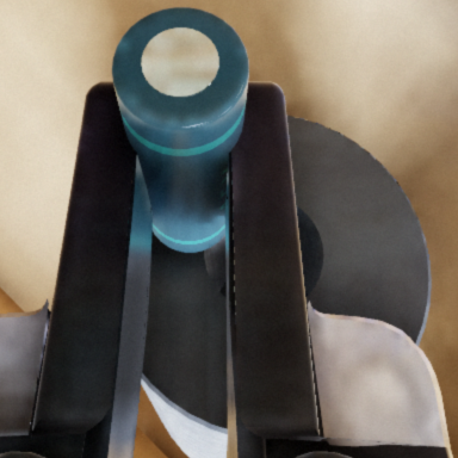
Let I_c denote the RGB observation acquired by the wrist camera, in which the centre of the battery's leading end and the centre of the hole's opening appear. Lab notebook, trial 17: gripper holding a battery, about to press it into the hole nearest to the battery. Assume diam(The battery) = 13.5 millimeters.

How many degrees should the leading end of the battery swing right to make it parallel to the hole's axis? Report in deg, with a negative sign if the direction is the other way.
+3

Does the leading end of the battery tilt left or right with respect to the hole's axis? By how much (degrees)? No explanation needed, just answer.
left, 3°

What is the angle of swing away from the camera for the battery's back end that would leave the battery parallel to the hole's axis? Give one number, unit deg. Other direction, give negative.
+8

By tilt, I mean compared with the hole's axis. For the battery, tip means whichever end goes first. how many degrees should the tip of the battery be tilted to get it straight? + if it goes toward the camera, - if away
+8°

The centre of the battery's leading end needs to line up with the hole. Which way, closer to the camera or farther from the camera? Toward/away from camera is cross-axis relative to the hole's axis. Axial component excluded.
closer

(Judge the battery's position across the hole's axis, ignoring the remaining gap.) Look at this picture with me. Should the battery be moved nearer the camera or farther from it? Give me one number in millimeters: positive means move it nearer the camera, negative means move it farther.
+6.9 mm

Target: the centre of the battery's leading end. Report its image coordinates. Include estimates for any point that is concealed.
x=190, y=211

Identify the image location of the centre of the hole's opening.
x=263, y=250

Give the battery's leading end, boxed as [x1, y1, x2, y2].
[148, 170, 232, 254]

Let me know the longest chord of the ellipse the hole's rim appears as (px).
121 px

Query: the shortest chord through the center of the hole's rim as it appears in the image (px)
116 px

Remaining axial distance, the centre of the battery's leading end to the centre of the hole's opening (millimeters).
1.5 mm

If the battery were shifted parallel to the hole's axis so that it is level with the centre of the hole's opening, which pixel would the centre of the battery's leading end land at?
x=191, y=215
